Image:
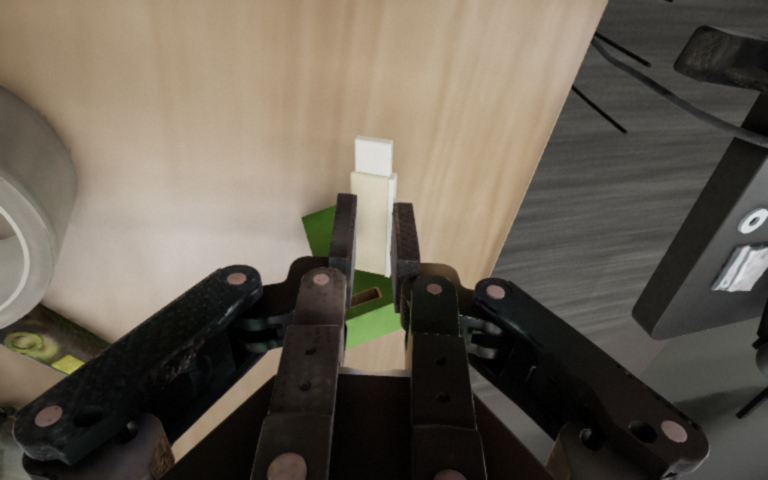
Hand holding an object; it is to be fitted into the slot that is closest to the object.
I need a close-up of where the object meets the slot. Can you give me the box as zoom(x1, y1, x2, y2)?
zoom(270, 140, 500, 370)
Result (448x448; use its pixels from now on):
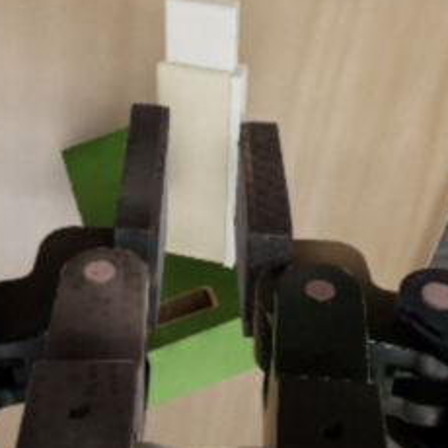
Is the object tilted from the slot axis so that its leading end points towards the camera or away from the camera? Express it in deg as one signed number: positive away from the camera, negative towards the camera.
-2
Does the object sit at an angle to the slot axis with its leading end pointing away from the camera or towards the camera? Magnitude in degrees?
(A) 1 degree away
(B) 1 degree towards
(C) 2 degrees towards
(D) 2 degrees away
C
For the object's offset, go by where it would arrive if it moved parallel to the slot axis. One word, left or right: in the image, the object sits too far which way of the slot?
right
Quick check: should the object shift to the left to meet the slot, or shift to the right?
It should shift to the left.
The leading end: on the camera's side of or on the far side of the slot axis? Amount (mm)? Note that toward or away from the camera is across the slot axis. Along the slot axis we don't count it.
camera's side, 4 mm
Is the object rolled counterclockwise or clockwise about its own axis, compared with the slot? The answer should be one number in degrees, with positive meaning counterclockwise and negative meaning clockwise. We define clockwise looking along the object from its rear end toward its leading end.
-32
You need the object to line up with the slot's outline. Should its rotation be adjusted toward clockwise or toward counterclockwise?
It should be adjusted toward counterclockwise.
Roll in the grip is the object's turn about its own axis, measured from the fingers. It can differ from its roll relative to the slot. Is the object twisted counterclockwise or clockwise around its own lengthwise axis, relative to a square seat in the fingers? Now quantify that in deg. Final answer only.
clockwise, 15 degrees
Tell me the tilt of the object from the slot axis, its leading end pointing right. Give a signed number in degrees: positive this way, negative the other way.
-13
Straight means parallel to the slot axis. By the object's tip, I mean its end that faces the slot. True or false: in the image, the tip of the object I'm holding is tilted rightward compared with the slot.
False
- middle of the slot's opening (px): x=174, y=309
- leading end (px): x=198, y=253
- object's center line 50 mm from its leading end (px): x=201, y=30
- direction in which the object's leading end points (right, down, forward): [-0.02, 0.78, 0.62]
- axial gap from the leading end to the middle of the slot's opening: 18 mm
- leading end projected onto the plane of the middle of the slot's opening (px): x=216, y=310
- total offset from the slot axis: 9 mm
